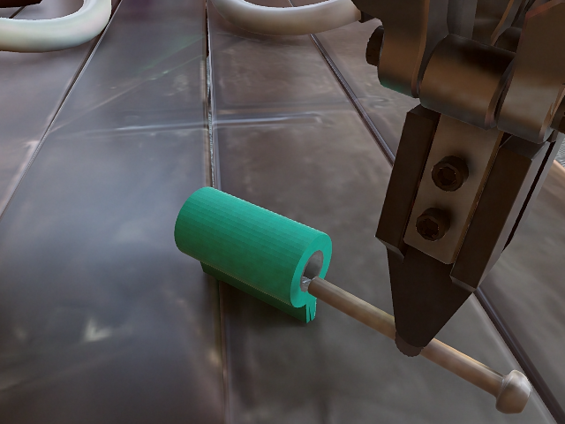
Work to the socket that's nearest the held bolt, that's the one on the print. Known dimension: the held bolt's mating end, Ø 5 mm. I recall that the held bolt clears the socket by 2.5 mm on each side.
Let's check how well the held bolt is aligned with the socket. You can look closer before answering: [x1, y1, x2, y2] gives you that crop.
[230, 160, 430, 360]
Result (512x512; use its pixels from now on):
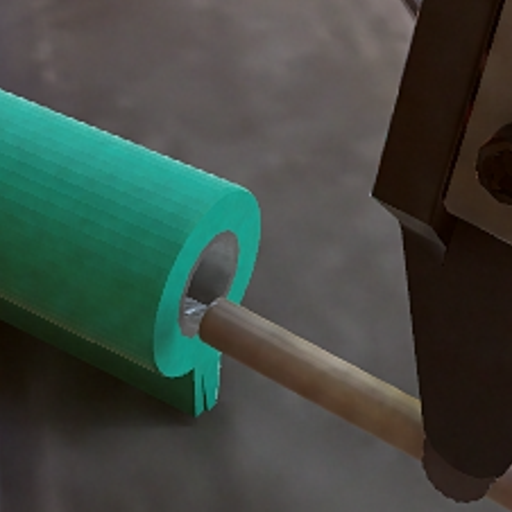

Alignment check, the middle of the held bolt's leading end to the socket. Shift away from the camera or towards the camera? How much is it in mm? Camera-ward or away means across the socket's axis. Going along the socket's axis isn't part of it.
away, 5.6 mm

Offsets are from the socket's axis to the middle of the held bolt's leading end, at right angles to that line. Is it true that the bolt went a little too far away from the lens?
No

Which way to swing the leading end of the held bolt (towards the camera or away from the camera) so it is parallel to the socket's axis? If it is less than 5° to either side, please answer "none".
none

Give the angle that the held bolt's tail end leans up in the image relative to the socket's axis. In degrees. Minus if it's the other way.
-3

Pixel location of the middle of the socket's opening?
(209, 284)

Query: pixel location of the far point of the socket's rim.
(225, 291)

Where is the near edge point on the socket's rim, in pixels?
(192, 276)

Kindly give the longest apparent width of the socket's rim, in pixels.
94 px

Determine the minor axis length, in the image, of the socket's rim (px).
35 px

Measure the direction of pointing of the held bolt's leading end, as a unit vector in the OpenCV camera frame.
[-0.81, -0.39, 0.45]

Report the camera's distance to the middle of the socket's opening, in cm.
14.6 cm

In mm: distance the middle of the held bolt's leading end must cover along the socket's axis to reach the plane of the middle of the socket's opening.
3.8 mm

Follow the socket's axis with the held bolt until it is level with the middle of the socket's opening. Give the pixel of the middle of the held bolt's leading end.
(178, 303)

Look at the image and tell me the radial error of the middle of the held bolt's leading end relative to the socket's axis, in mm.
6.4 mm
